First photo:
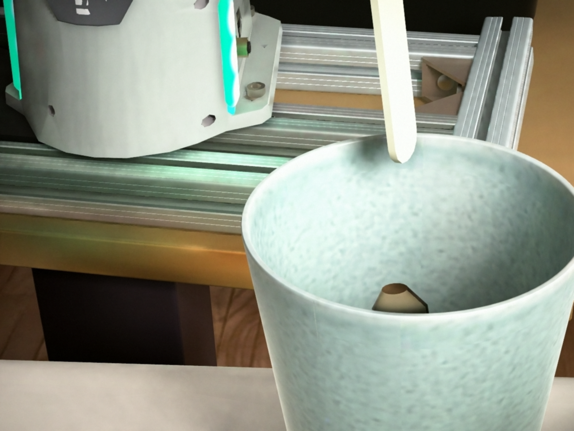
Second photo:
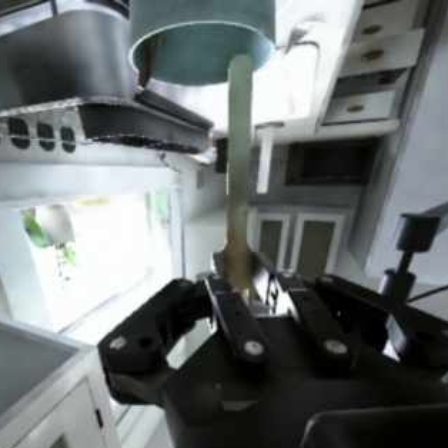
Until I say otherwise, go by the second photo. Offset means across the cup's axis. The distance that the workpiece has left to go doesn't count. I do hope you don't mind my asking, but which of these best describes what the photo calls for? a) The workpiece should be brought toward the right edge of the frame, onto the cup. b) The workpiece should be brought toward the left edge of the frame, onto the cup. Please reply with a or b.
b

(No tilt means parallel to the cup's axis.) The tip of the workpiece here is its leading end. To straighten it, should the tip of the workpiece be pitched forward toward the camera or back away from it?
The tip should be pitched forward toward the camera.

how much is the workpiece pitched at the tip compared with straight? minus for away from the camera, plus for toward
-6.8°

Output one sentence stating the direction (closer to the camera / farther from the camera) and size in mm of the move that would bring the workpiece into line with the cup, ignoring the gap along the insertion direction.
Move it 10.8 mm farther from the camera.

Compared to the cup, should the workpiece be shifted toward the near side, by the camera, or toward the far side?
Toward the far side, 10.8 mm.

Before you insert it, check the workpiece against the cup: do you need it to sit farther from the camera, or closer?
Farther
